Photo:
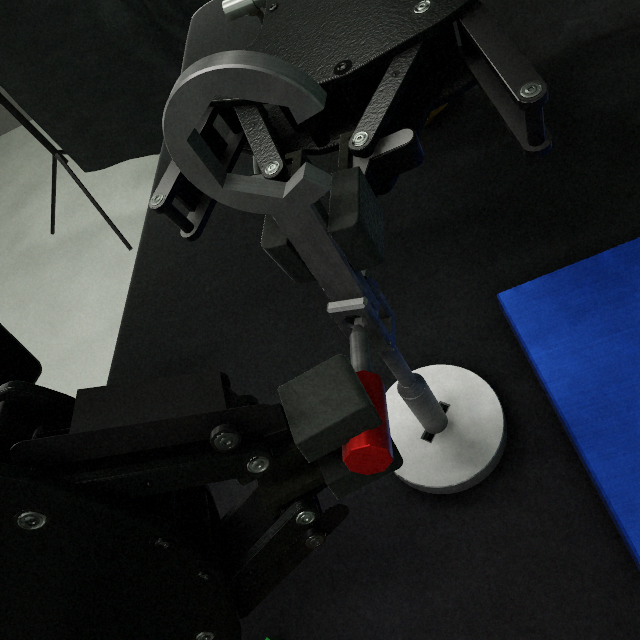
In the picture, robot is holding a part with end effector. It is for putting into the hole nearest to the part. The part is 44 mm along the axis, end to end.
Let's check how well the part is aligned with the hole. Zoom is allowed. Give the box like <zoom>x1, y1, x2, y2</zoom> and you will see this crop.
<zoom>280, 290, 420, 430</zoom>
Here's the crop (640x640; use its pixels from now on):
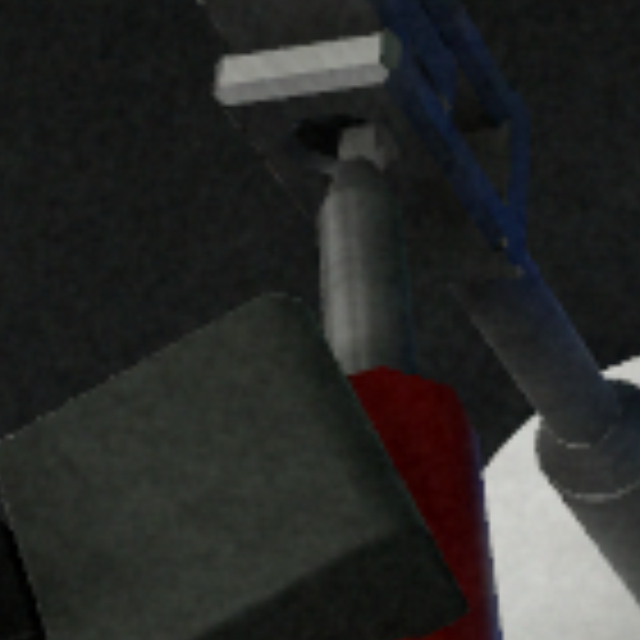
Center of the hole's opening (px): (339, 144)
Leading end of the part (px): (356, 170)
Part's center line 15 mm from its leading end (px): (369, 345)
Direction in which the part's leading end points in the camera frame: [0.01, -0.64, 0.77]
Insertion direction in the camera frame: [0.12, -0.85, 0.51]
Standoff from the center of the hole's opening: 2.4 mm
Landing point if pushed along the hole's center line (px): (359, 137)
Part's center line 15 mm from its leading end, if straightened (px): (335, 396)
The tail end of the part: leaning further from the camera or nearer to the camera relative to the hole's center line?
Nearer
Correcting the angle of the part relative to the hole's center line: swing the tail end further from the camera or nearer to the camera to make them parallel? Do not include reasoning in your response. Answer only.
Further
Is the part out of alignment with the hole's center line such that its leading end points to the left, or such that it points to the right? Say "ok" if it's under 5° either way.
Left
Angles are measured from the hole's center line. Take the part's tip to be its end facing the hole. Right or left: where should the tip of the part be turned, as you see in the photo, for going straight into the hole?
right
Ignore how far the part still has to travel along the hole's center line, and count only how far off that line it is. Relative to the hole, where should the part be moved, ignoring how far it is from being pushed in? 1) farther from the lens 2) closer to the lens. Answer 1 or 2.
1
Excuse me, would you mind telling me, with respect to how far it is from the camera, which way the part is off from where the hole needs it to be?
Too near the camera
